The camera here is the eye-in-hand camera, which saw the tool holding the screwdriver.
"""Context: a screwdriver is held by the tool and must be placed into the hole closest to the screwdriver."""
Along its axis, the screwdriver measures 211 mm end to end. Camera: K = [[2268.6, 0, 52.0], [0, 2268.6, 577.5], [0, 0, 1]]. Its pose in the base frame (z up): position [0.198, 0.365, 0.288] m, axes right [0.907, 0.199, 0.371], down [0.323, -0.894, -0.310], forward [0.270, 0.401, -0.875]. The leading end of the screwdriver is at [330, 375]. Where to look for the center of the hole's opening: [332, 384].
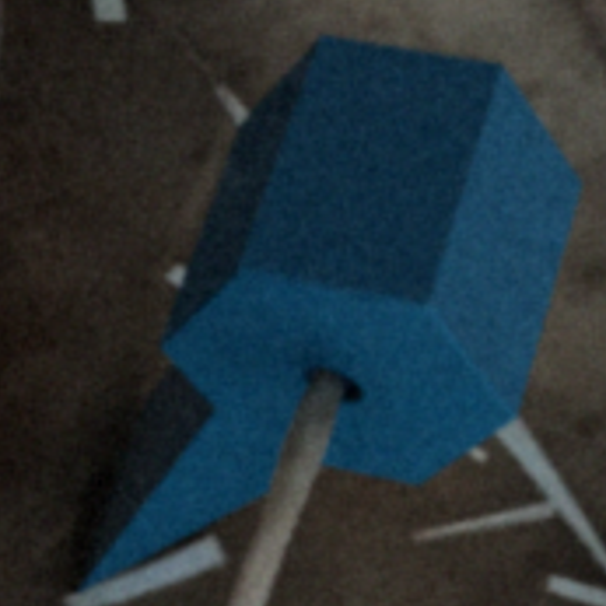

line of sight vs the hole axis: 57 degrees
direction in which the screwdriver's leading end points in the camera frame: [0.34, -0.79, 0.51]
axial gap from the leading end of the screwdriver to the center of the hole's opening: 2.8 mm
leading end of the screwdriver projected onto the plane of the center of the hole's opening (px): [337, 354]
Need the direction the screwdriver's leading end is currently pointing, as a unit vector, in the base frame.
[0.19, 0.98, -0.08]
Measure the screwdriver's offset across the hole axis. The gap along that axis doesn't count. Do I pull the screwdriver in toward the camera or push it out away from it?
Push it out away from the camera, 6.1 mm.
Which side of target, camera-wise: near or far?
Near.
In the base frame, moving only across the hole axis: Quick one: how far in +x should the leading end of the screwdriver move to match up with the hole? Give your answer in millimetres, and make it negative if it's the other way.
2.5
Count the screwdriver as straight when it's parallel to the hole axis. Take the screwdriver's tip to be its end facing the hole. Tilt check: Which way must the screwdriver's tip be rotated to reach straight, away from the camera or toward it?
The tip must be rotated 5° toward the camera.
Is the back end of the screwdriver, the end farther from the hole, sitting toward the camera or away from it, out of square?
Toward the camera
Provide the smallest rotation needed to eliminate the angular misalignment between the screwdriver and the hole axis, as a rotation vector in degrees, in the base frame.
[4, -1, 3]
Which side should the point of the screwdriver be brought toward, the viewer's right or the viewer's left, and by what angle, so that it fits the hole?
The viewer's left, 2°
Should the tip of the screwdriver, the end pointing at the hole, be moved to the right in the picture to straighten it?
No
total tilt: 6 degrees
